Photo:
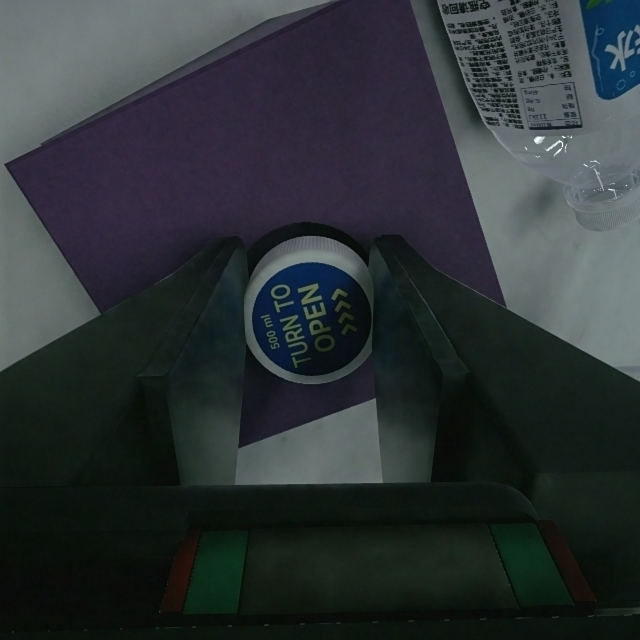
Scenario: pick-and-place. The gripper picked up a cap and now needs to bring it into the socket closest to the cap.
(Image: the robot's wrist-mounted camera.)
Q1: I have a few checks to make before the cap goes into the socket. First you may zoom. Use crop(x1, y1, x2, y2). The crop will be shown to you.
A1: crop(210, 150, 480, 420)
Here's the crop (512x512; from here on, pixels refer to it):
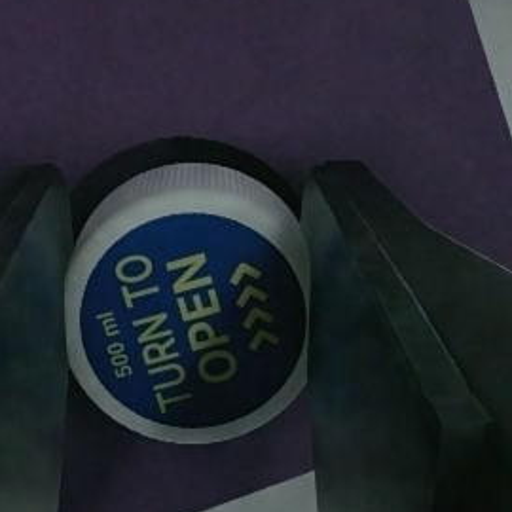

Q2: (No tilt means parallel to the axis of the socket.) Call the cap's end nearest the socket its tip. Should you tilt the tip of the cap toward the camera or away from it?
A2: toward

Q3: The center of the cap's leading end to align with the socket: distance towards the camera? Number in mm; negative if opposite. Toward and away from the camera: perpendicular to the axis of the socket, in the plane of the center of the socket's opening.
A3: 0.2

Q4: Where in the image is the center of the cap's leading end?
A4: (192, 284)

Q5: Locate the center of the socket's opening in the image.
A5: (183, 270)

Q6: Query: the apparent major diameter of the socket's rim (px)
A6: 271

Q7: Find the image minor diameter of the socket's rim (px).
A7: 251

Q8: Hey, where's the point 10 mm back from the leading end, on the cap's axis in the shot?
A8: (193, 308)

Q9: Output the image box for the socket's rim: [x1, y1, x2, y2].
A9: [48, 138, 318, 389]

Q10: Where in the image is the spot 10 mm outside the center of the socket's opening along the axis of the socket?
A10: (182, 301)

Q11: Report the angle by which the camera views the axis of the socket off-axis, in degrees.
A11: 21

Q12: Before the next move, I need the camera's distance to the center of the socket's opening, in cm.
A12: 13.5 cm

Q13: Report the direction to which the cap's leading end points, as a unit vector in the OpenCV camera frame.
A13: [-0.02, -0.31, 0.95]

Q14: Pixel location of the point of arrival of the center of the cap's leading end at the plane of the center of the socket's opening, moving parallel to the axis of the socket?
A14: (192, 272)

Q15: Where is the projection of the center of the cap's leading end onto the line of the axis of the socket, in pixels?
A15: (183, 282)
